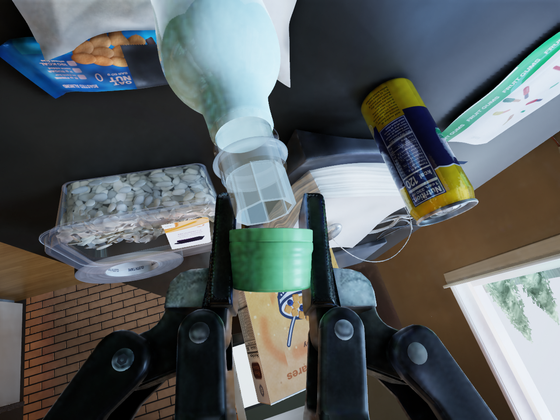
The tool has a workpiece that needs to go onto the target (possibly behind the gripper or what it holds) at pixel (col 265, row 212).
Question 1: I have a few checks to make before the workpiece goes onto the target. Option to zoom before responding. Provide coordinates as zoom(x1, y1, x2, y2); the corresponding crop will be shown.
zoom(210, 180, 340, 310)
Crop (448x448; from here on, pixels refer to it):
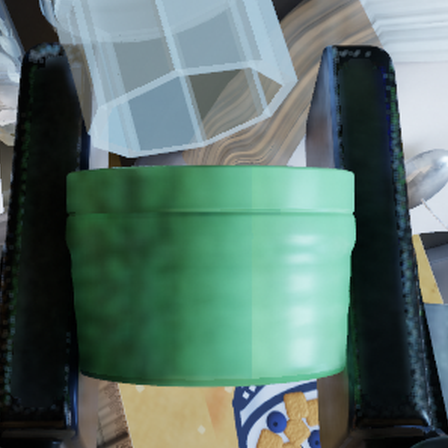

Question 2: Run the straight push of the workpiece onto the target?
Not yet. Tilt the workpiece's back end 16° to the right and 14° toward the viewer, pivoting on its leading end. Then slide it straight on.
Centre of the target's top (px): (191, 112)
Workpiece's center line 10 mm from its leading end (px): (211, 285)
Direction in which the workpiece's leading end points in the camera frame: [-0.01, -0.99, 0.13]
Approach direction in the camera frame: [-0.27, -0.89, 0.36]
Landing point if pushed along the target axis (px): (192, 109)
